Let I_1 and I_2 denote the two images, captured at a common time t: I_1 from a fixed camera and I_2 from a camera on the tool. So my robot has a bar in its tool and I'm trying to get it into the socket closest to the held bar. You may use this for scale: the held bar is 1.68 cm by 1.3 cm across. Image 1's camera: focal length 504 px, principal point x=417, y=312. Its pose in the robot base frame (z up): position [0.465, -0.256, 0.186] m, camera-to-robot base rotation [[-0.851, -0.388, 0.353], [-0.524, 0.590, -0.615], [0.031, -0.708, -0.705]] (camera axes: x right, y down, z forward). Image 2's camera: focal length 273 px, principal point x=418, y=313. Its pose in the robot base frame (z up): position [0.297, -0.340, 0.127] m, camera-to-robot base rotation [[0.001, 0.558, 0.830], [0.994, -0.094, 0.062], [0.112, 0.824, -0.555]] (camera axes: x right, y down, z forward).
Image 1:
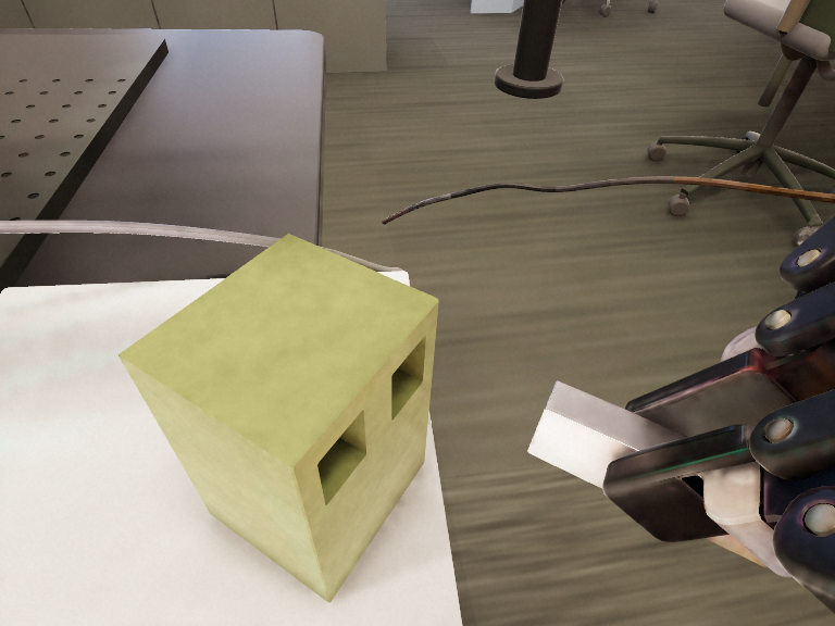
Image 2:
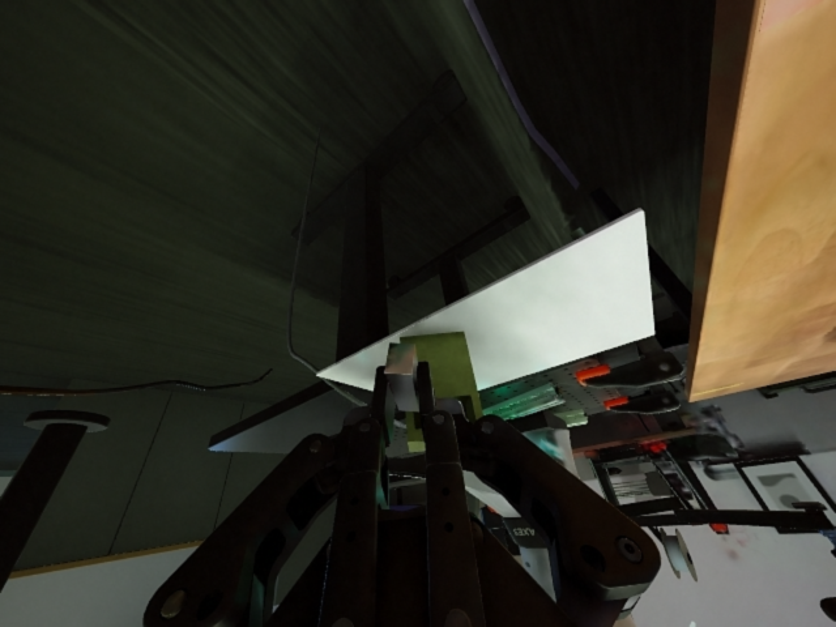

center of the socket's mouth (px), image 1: x=408, y=378
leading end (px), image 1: x=541, y=415
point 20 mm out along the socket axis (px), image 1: x=473, y=412
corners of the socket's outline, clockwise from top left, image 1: x=426, y=334, x=422, y=381, x=391, y=421, x=391, y=375
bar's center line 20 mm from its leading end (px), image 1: x=616, y=450
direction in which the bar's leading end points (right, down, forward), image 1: [-0.88, -0.38, 0.30]
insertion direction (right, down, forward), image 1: [-0.85, -0.39, 0.35]
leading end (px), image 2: x=410, y=398
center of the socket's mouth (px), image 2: x=424, y=413
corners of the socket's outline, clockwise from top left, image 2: x=412, y=400, x=434, y=398, x=438, y=426, x=415, y=429
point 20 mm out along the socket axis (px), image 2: x=425, y=406
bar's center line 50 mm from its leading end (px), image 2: x=401, y=365
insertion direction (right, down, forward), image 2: [0.00, 0.56, 0.83]
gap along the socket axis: 35.1 mm
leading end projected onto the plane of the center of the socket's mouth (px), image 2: x=411, y=412
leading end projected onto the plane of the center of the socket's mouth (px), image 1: x=426, y=359

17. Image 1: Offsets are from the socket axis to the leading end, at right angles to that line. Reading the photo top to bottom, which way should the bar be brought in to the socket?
Toward the bottom

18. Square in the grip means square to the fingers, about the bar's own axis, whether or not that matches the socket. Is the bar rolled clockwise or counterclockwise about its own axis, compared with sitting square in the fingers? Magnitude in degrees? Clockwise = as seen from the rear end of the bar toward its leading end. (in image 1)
clockwise, 10.7°

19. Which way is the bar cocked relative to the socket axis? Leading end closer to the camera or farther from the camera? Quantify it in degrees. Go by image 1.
closer, 3.3°

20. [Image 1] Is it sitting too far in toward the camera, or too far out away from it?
Too far out away from it

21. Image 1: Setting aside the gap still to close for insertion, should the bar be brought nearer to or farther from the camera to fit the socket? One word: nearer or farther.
nearer

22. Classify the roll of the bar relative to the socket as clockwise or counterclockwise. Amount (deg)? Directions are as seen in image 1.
clockwise, 11.3°
